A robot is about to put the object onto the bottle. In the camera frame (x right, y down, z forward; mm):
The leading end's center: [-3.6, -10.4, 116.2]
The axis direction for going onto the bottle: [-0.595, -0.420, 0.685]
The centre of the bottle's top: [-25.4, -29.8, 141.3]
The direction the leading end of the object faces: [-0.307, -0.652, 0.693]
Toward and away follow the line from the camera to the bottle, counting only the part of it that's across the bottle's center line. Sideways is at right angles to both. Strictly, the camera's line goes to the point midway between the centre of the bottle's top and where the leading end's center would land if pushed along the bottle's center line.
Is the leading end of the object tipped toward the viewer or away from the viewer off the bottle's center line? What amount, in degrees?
7 deg away
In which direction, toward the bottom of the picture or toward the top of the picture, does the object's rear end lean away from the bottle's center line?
down
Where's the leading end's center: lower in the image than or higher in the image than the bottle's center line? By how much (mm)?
3.4 mm lower
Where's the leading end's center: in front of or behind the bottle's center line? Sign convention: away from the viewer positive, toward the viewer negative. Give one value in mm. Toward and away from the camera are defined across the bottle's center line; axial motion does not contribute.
1.2
